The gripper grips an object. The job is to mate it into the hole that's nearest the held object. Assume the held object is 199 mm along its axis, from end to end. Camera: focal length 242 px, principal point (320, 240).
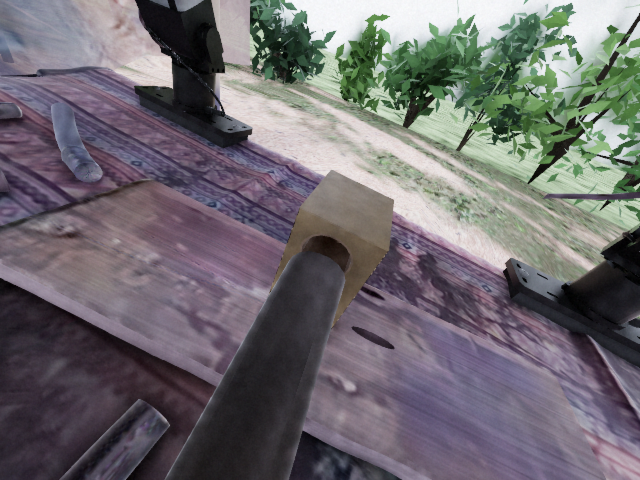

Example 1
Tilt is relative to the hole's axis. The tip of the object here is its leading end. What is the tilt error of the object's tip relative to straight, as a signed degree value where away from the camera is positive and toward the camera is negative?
-5°
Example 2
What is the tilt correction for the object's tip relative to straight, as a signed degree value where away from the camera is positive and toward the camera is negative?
+5°
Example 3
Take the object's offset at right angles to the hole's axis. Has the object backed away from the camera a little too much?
No
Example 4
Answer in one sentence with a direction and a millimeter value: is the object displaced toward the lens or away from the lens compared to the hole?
It is displaced 10.6 mm toward the lens.
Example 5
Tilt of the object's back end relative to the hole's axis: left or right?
Right
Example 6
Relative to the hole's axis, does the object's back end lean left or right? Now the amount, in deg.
Right, 2°
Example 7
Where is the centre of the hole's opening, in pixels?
(325, 257)
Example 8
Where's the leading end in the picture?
(315, 274)
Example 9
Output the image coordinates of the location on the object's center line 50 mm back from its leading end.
(251, 427)
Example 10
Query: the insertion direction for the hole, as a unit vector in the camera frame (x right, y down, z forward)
[0.29, -0.53, 0.80]
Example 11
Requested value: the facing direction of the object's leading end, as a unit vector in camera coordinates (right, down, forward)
[0.28, -0.60, 0.75]
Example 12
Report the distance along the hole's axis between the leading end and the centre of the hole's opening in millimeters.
24.2 mm
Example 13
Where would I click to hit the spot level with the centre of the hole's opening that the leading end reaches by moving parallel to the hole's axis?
(331, 240)
